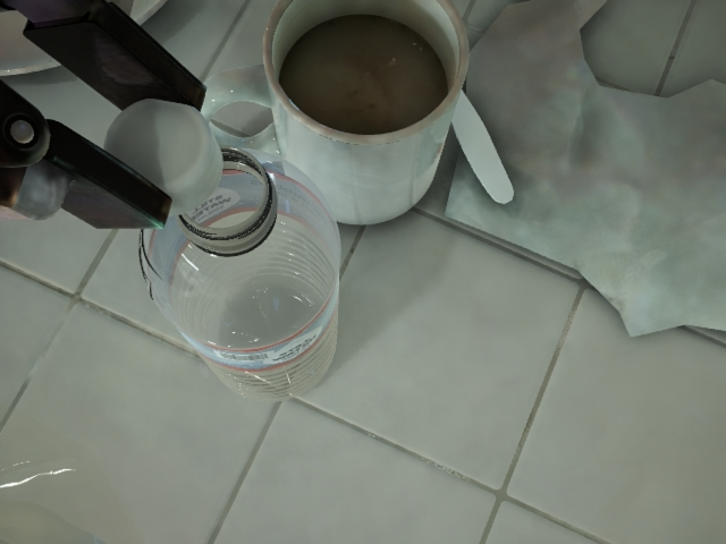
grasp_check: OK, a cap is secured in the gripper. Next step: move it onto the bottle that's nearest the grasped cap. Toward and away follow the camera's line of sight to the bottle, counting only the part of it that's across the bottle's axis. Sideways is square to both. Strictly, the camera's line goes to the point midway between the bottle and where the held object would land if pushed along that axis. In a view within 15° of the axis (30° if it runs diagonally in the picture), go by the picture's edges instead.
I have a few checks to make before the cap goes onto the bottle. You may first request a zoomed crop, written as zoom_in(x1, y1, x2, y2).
zoom_in(90, 40, 380, 330)
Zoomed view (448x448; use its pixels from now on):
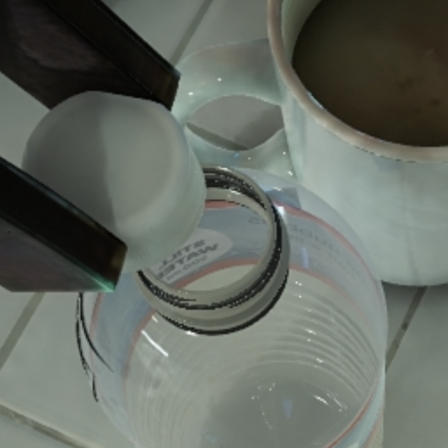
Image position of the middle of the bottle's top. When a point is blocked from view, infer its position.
(202, 228)
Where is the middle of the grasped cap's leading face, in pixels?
(124, 196)
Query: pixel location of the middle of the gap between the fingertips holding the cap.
(101, 183)
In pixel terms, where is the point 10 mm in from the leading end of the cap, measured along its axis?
(108, 169)
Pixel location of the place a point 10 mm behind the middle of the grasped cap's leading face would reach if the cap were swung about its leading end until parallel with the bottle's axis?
(111, 169)
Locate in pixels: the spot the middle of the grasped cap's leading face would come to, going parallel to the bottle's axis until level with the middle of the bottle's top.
(135, 222)
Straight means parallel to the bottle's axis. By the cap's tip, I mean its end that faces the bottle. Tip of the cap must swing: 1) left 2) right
1
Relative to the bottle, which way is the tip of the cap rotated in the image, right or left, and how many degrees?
Right, 2.2 degrees
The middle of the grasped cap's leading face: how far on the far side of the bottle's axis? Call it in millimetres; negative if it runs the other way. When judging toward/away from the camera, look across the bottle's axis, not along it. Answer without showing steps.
5.1
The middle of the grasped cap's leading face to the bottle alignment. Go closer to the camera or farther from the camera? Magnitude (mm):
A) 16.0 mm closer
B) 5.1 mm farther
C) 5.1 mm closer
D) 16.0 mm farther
C
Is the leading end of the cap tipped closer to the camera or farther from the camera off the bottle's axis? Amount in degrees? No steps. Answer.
Closer, 1.8°
